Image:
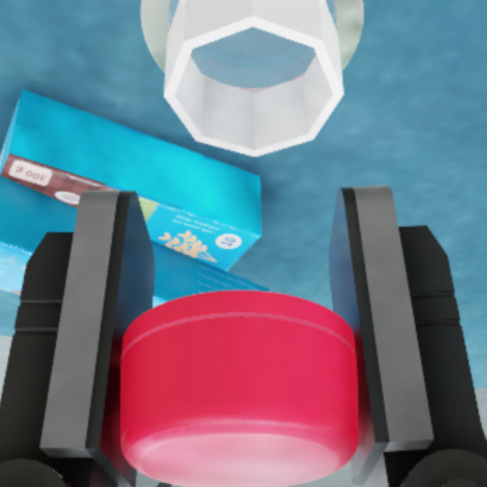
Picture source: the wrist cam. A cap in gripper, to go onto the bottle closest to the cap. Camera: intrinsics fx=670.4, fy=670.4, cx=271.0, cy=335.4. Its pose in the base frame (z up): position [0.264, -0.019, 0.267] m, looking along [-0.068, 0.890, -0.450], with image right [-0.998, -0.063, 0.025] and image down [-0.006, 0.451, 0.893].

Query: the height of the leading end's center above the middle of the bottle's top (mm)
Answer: 34.0

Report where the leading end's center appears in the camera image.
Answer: [239, 347]

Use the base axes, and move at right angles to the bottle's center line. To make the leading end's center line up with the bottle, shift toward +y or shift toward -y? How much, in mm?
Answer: 11.8 mm -y

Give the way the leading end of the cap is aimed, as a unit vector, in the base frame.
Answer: [0.00, 0.01, -1.00]

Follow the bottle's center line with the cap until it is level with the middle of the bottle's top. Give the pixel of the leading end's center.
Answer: [238, 152]

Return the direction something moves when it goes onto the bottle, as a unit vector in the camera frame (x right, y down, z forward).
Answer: [-0.03, -0.89, 0.45]

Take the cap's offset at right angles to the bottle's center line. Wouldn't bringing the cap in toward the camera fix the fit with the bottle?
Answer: Yes

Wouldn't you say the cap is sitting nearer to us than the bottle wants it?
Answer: No

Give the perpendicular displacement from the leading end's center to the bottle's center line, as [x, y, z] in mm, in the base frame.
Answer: [-1.9, -11.8, 0.0]

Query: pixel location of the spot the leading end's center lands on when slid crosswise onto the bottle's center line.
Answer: [257, 304]

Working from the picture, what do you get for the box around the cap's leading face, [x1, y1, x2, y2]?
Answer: [122, 288, 354, 391]

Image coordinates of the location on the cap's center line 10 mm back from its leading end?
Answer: [240, 418]

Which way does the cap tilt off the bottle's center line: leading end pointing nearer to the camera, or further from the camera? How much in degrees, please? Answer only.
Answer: 0.3° further

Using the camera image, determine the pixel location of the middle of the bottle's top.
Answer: [253, 94]

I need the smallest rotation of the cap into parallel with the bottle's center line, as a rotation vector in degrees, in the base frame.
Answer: [0, 0, 0]

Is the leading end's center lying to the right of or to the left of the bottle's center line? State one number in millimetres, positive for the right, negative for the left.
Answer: -2.3

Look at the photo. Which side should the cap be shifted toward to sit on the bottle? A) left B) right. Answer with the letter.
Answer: B
